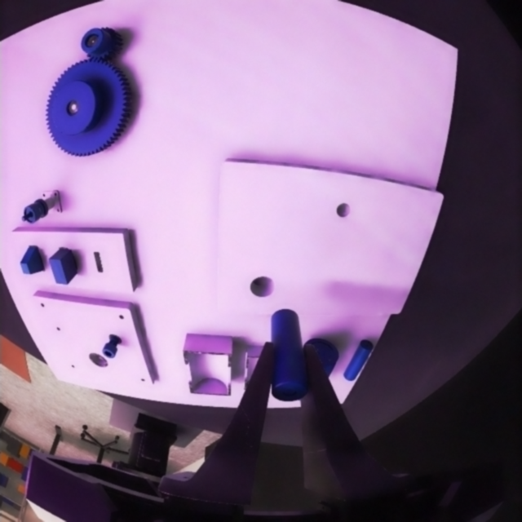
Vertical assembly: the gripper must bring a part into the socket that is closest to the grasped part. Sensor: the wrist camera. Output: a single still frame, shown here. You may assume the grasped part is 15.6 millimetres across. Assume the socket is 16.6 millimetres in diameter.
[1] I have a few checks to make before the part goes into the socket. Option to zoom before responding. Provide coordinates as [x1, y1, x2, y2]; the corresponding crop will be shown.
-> [190, 230, 360, 400]
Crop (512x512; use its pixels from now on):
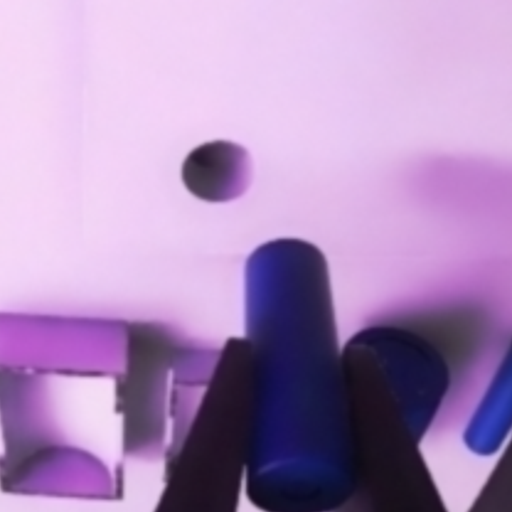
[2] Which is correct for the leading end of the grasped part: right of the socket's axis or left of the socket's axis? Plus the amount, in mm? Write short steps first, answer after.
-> Leading end at (286, 269), socket at (219, 172)
Gap along the axis ≈ 37.4 mm
Pushed straight in, it lands at (265, 156)
Its miss has a component of 47.7 px right
Scale that way ≈ 4.48 px/mm
Offset = 47.7 / 4.48 = 10.6 mm
Answer: right, 10.6 mm
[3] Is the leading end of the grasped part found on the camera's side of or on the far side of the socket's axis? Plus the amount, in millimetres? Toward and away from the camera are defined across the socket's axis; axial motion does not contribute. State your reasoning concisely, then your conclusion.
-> Leading end at (286, 269), socket at (219, 172)
Gap along the axis ≈ 37.4 mm
Pushed straight in, it lands at (265, 156)
Its miss has a component of 9.6 px towards the camera
Scale that way ≈ 3.65 px/mm
Offset = 9.6 / 3.65 = 2.6 mm
Answer: camera's side, 2.6 mm
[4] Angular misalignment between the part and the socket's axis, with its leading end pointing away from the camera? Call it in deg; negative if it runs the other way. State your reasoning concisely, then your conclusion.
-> If it were straight, the part would be seen about 43° from end-on
It's seen about 41° from end-on
Its rear end leans 43 - 41 = 2° towards the camera, so its leading end points away from the camera
Answer: +2
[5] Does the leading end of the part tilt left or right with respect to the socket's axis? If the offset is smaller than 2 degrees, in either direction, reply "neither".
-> right
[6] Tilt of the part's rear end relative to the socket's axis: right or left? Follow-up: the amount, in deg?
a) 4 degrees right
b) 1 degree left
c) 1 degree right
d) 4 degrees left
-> d
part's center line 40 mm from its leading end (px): (298, 441)
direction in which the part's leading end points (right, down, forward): [0.02, -0.47, 0.88]
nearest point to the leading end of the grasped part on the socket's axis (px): (230, 287)
